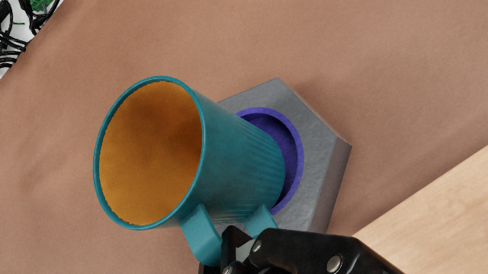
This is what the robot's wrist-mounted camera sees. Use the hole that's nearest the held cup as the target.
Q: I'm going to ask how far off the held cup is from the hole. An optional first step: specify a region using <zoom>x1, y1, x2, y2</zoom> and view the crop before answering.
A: <zoom>100, 34, 340, 274</zoom>
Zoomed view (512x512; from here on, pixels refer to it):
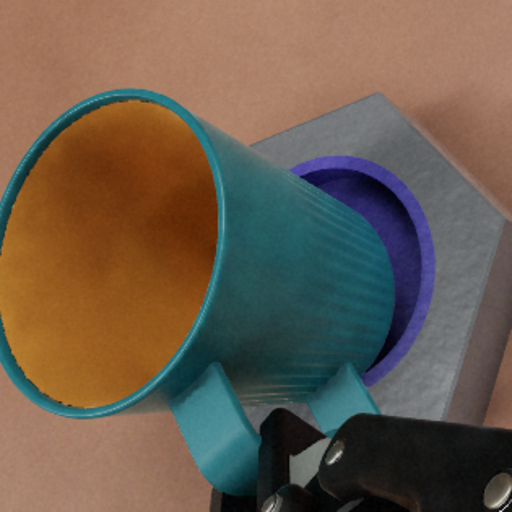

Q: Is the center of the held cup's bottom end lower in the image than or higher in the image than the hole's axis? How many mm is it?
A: 9 mm lower

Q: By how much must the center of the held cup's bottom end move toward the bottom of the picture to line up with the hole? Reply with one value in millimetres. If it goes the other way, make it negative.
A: -9

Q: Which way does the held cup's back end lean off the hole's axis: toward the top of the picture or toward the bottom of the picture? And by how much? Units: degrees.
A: 0°

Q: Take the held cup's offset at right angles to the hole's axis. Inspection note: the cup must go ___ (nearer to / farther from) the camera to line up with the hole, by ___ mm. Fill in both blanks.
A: Nearer to, 3 mm

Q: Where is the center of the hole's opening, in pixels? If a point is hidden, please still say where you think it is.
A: (320, 274)

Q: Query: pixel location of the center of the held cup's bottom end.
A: (306, 299)

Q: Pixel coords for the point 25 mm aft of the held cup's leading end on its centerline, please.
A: (263, 288)

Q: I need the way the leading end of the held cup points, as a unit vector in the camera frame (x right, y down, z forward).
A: [0.53, 0.21, 0.82]

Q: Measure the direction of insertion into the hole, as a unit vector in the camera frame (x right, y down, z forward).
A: [0.53, 0.22, 0.82]

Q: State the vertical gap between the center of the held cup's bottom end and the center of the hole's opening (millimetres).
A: 0

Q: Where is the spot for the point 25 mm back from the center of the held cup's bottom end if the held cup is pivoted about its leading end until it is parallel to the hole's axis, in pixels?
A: (263, 288)

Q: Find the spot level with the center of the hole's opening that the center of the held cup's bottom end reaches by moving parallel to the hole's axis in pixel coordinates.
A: (306, 299)
